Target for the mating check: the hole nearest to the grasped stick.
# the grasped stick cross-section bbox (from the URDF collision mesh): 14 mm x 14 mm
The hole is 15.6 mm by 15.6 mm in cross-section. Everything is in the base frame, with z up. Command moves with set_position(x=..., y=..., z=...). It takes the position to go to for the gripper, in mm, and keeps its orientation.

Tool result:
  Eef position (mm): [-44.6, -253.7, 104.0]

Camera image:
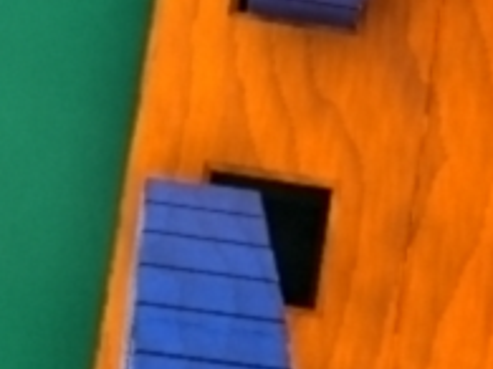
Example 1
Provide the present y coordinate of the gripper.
-253.7 mm
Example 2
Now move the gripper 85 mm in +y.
set_position(x=-44.6, y=-168.7, z=104.0)
